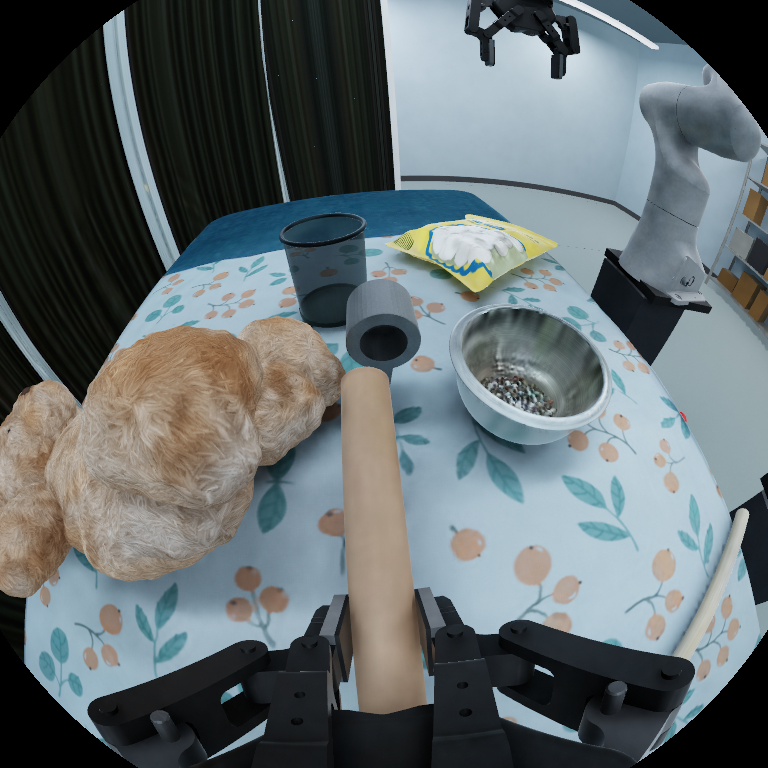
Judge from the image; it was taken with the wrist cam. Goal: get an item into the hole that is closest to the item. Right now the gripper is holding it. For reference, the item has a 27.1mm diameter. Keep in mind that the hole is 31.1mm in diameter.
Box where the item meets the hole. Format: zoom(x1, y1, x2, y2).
zoom(220, 260, 520, 560)
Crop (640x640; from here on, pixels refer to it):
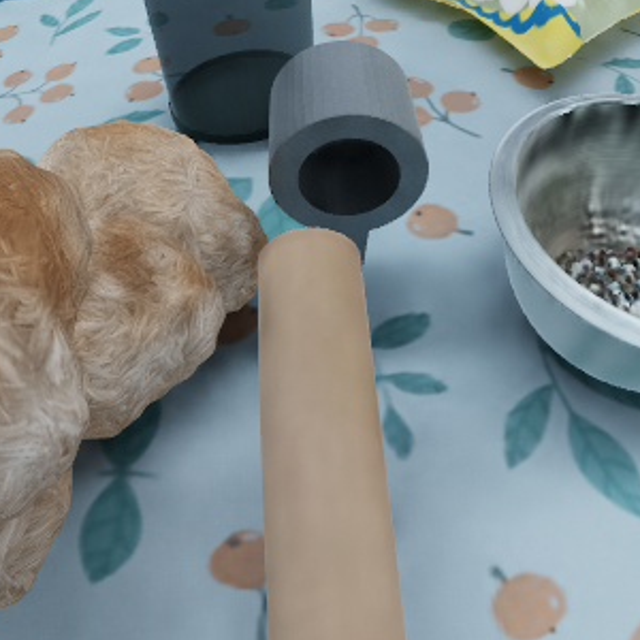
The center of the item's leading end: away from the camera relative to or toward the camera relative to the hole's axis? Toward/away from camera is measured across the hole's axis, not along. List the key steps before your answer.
Leading end at [309, 258], hole at [349, 178]
Gap along the axis ≈ 32.8 mm
Pushed straight in, it lands at [305, 177]
Its miss has a component of 5.1 px toward the camera
Scale that way ≈ 2.49 px/mm
Offset = 5.1 / 2.49 = 2.0 mm
=> Toward
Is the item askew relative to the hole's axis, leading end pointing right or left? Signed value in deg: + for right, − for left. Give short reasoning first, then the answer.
Leading end at [309, 258]
50 mm back along its center line: [321, 433]
If it were straight, that would be at [317, 427]
The difference has a component of 2.7 px right
At about 4.49 px/mm, that's 2.7 / 4.49 = 0.6 mm
Its tail end leans asin(0.6 / 50) = 1° that way, so its leading end points left
=> -1
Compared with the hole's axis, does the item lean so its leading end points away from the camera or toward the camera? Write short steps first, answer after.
If it were straight, the item would be seen about 48° from end-on
It's seen about 52° from end-on
Its tail end leans 52 - 48 = 4° away from the camera, so its leading end points toward the camera
=> Toward
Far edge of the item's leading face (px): [312, 288]
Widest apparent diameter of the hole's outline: 103 px
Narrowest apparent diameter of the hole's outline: 77 px
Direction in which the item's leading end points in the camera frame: [-0.09, -0.79, 0.61]
